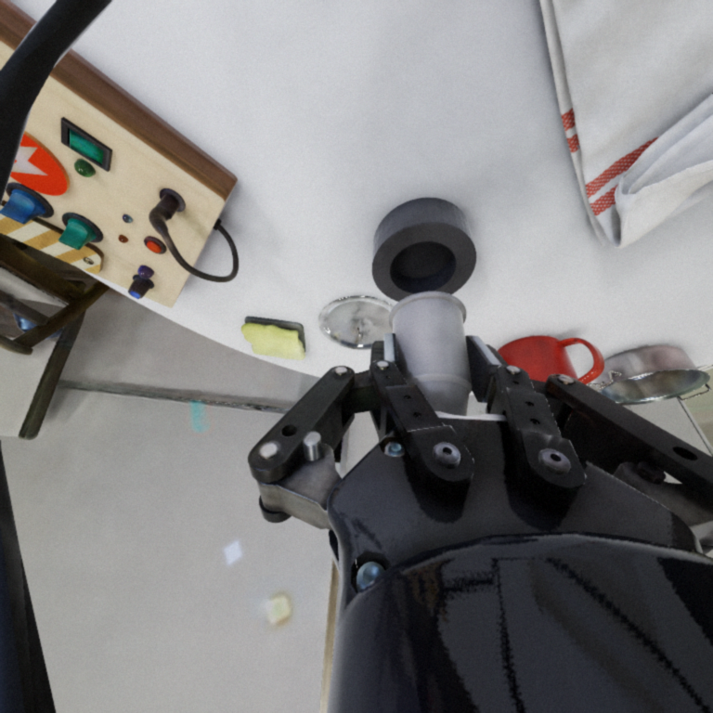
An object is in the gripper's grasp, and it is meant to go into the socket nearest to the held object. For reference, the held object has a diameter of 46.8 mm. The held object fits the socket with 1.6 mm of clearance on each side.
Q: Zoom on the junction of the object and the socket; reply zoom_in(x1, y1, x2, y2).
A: zoom_in(300, 170, 600, 470)
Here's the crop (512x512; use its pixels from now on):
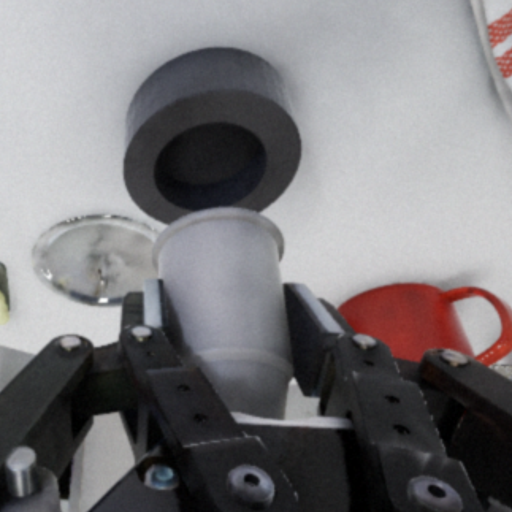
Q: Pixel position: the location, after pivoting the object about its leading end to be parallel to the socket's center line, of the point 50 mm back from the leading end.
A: x=227, y=374
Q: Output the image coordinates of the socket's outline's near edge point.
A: x=204, y=123
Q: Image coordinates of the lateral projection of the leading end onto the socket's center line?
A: x=218, y=271
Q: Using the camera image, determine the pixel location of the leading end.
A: x=215, y=250
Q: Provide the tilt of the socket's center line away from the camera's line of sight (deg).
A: 41°
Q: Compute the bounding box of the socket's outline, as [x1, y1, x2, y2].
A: [153, 122, 266, 210]
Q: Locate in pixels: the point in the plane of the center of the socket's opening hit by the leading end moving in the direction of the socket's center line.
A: x=205, y=147
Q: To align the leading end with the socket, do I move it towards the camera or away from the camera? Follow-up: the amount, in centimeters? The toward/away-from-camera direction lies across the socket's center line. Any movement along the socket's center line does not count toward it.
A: away, 1.30 cm
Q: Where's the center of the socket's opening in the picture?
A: x=209, y=171
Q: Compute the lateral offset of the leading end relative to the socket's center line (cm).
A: 1.30 cm
